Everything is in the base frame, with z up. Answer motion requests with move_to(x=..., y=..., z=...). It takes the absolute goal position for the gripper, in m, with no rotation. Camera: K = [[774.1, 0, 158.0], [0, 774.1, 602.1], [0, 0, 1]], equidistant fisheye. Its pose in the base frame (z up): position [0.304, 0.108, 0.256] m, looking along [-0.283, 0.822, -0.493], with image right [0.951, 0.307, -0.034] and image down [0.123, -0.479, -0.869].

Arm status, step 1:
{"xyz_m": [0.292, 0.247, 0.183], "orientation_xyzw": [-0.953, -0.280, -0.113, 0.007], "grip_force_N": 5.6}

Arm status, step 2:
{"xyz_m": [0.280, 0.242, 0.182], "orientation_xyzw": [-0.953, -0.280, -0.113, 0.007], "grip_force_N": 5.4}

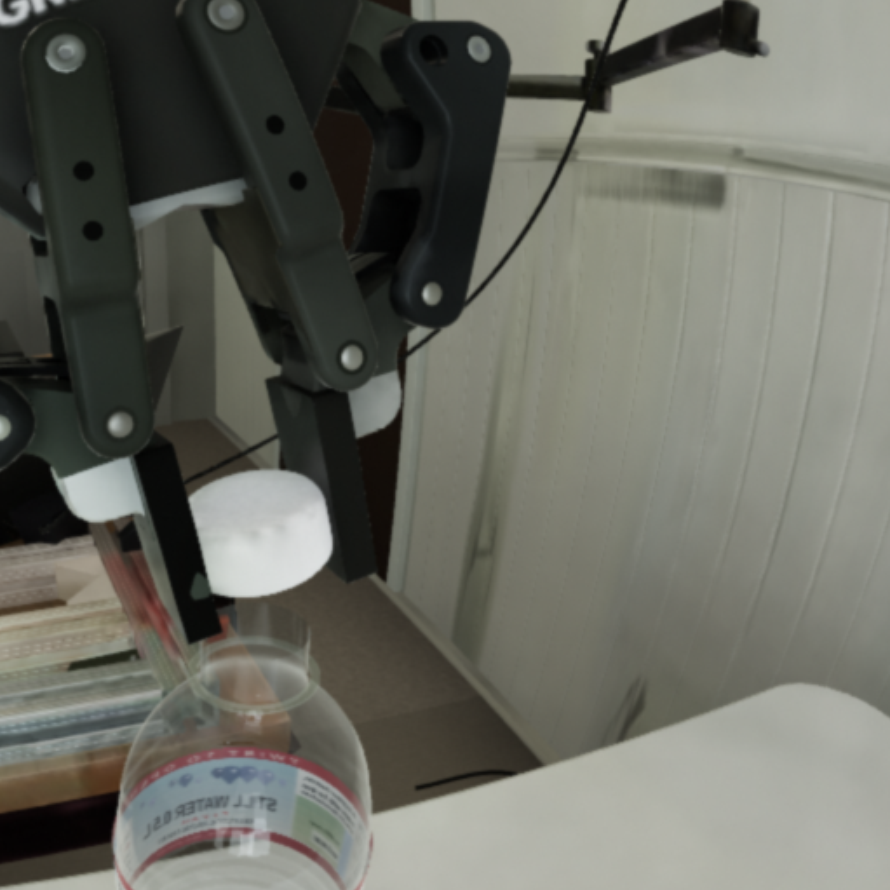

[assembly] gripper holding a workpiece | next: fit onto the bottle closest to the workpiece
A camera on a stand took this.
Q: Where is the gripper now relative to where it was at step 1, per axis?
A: [-0.012, -0.005, -0.001]
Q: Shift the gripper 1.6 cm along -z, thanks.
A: move_to(x=0.280, y=0.242, z=0.166)
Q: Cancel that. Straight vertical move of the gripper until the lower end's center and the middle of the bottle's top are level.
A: move_to(x=0.280, y=0.242, z=0.165)
